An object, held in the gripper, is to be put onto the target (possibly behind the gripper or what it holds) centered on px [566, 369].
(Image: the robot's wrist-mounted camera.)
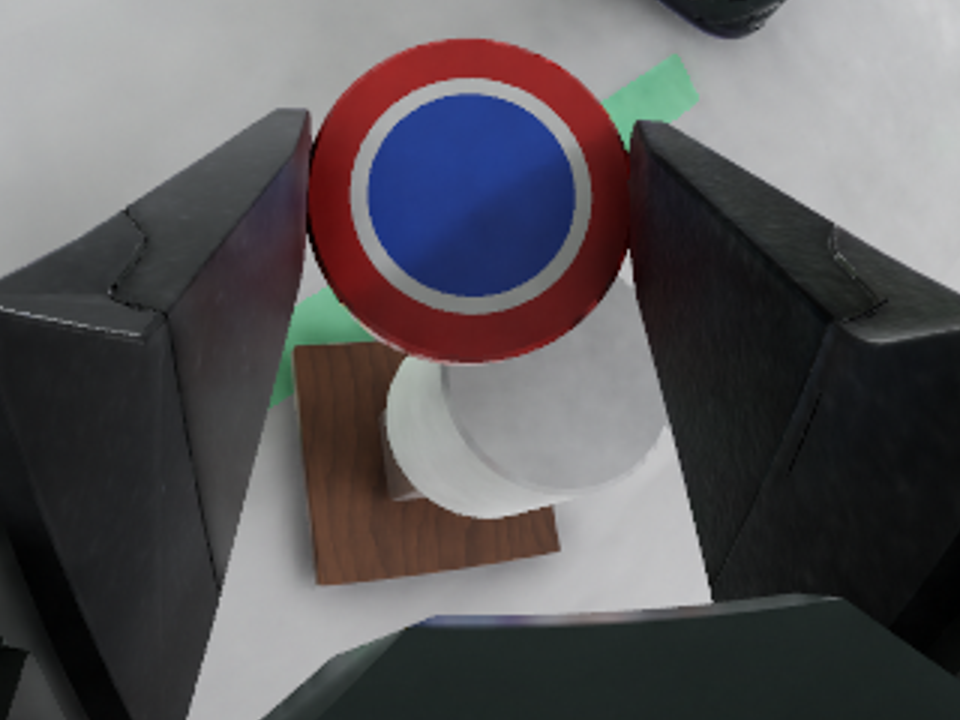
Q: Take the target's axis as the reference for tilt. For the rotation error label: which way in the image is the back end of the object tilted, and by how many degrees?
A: Left, 11°
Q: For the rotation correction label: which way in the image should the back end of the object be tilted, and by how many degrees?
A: Right, 11°
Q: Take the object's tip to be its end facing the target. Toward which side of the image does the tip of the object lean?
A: Right
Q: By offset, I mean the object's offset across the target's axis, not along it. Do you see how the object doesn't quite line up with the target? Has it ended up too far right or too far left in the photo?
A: It's ended up too far left.
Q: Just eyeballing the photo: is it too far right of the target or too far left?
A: It's too far left.
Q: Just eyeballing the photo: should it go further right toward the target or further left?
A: It should go further right.
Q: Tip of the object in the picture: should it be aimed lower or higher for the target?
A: lower
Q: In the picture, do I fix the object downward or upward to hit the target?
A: Fix it downward in the picture.
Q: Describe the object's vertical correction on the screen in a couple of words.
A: Move it down
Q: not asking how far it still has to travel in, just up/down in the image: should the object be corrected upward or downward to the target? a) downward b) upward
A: a
